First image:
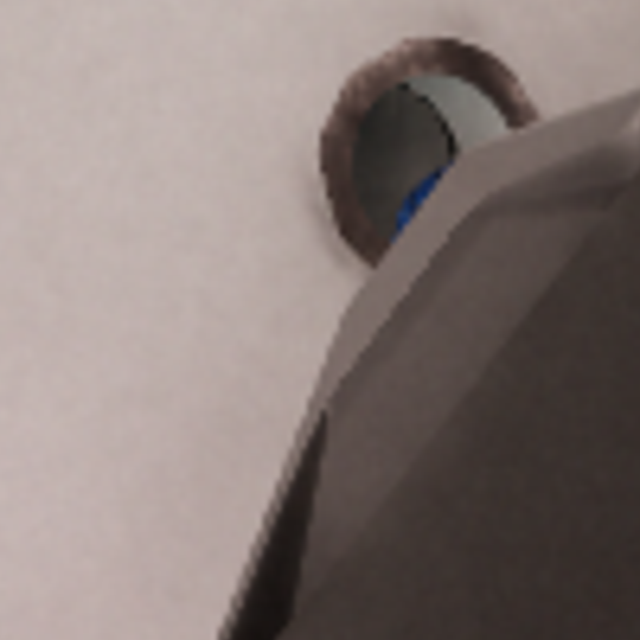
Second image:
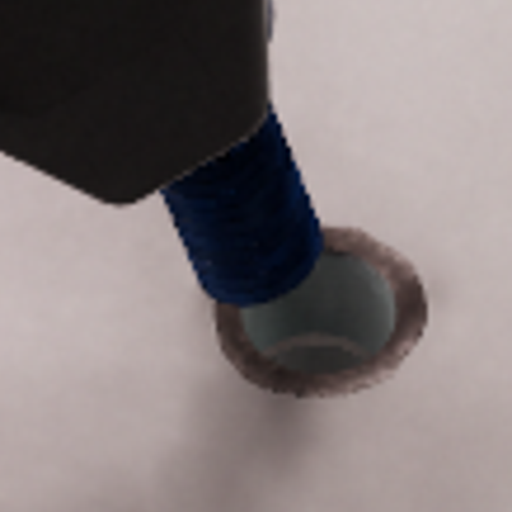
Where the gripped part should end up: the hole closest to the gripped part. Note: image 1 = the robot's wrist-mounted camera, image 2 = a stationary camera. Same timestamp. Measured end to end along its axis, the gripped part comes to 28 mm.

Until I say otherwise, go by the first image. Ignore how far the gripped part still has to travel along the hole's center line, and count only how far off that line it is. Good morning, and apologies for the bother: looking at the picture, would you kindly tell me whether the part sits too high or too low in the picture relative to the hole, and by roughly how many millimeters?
Too low, by 3.6 mm
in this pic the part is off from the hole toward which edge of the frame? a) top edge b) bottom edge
b
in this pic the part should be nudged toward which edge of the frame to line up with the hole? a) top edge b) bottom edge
a
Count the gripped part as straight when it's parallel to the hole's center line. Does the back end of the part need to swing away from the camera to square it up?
Yes
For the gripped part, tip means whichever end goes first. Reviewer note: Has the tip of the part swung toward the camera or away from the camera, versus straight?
The tip has swung 9.5° away from the camera.
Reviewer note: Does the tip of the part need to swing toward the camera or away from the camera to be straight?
The tip needs to swing 9.5° toward the camera.
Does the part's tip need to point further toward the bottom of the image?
Yes
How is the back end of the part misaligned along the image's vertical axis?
Tilted down
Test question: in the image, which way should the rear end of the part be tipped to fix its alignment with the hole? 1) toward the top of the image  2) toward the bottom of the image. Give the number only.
1
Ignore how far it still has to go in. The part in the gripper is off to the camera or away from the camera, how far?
To the camera, 0.8 mm.
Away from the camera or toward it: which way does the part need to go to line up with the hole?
away
